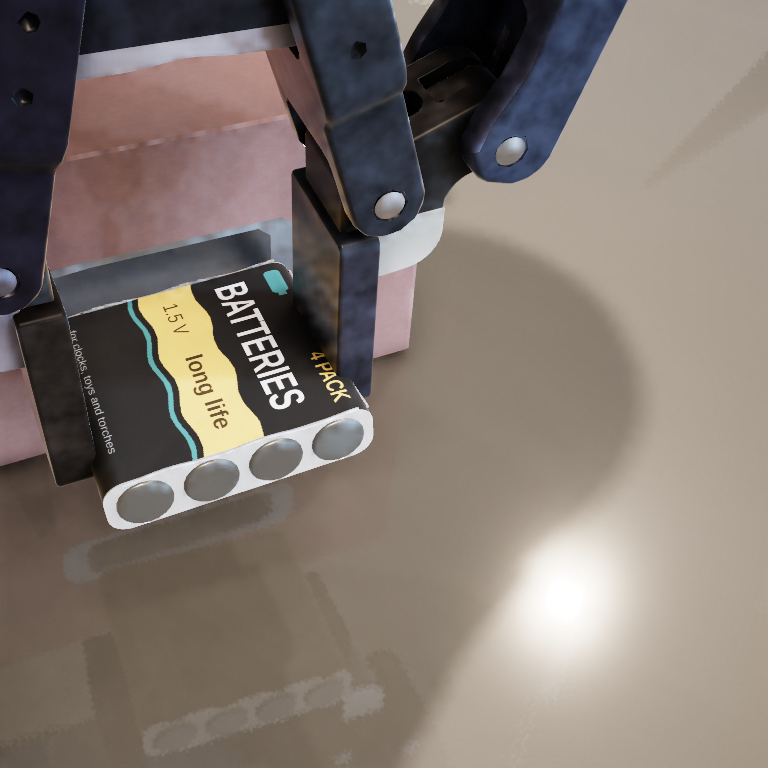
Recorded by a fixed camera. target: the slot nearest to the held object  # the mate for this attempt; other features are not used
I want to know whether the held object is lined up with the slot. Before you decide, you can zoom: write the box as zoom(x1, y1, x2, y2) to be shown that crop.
zoom(0, 100, 400, 500)
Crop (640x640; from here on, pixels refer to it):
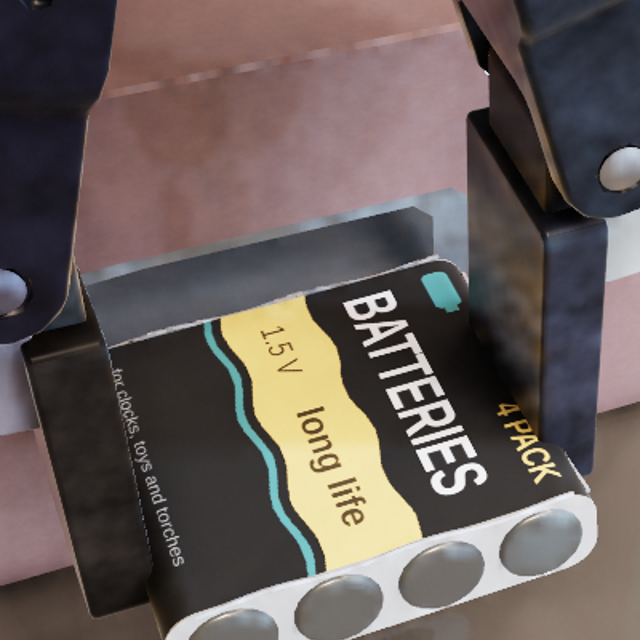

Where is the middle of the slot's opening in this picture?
(255, 284)

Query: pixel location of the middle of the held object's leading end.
(276, 332)

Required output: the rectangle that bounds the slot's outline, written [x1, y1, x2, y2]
[53, 201, 434, 370]

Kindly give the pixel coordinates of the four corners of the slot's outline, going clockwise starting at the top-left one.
(53, 289), (432, 201), (434, 279), (70, 370)

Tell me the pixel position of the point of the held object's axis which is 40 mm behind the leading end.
(383, 573)

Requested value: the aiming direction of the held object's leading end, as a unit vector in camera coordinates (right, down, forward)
[-0.40, -0.65, 0.65]

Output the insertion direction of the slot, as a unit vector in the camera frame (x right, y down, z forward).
[-0.44, -0.64, 0.63]

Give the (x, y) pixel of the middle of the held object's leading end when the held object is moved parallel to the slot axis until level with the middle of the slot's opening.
(251, 286)

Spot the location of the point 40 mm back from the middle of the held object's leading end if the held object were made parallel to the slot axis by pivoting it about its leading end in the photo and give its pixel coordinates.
(402, 566)

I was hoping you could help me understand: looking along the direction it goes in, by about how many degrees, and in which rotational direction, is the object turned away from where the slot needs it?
4° counterclockwise

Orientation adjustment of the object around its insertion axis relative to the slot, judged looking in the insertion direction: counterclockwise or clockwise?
clockwise

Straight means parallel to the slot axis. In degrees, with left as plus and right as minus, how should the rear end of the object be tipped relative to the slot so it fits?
-3°

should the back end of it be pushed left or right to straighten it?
right

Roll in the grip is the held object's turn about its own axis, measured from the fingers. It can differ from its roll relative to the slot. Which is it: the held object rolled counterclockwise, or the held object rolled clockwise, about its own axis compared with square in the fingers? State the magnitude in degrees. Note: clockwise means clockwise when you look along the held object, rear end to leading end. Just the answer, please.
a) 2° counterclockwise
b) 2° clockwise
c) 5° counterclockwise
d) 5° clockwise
a

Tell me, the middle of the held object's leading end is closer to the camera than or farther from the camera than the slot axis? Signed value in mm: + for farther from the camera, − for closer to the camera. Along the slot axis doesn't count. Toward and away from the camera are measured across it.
0.0
